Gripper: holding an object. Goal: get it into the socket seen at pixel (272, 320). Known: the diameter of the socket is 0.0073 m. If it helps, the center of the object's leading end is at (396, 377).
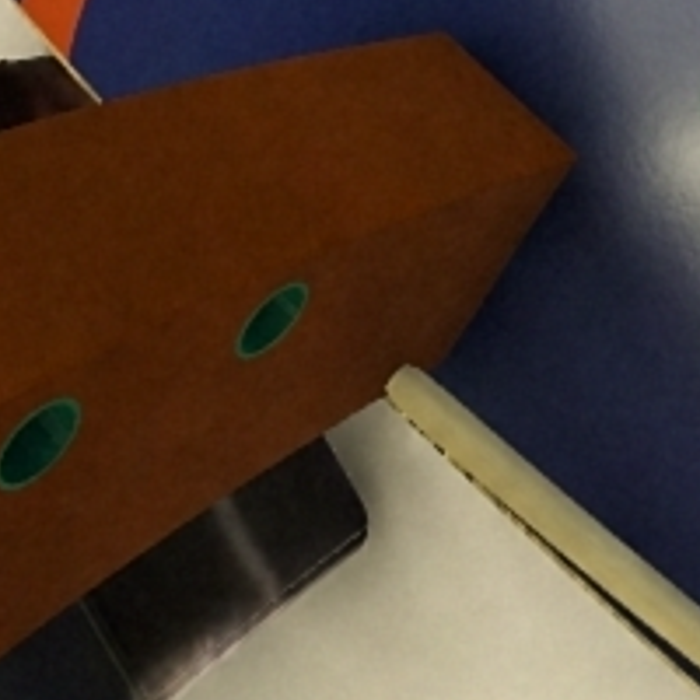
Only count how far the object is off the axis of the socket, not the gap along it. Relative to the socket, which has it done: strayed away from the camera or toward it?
away
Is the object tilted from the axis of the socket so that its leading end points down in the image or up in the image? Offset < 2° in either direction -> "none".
Down
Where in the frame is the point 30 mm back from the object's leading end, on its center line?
(614, 566)
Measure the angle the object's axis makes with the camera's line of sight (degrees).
77°
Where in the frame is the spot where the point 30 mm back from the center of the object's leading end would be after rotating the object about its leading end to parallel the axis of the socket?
(605, 578)
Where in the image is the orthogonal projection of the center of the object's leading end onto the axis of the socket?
(317, 367)
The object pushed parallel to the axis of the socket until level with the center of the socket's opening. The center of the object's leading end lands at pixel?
(357, 337)
